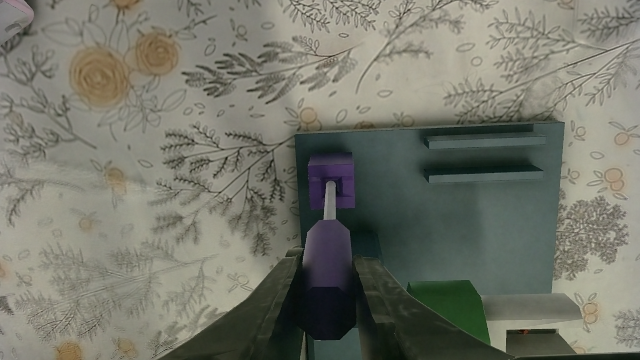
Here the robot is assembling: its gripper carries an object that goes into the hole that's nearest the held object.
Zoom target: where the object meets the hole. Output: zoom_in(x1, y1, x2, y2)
zoom_in(270, 130, 370, 230)
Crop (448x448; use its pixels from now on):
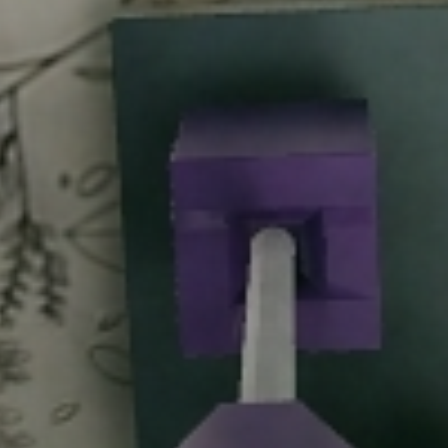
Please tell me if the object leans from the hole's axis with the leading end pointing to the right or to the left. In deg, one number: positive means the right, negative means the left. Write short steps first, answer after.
Leading end at (272, 243)
50 mm back along its center line: (268, 365)
If it were straight, that would be at (265, 369)
The difference has a component of 3.5 px to the right
At about 9.87 px/mm, that's 3.5 / 9.87 = 0.4 mm
Its tail end leans asin(0.4 / 50) = 0° that way
Answer: 0
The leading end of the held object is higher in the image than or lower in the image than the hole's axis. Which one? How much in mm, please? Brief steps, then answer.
Leading end at (272, 243), hole at (276, 255)
Gap along the axis ≈ 4.6 mm
Pushed straight in, it lands at (273, 234)
Its miss has a component of 21.6 px toward the top of the picture
Scale that way ≈ 7.61 px/mm
Offset = 21.6 / 7.61 = 2.8 mm
Answer: higher, 2.8 mm
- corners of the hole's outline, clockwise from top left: (230, 214), (319, 211), (322, 296), (234, 299)
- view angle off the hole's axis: 15 deg
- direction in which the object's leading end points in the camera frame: [0.03, -0.24, 0.97]
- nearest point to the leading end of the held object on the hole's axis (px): (276, 265)
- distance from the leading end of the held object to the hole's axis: 2.9 mm
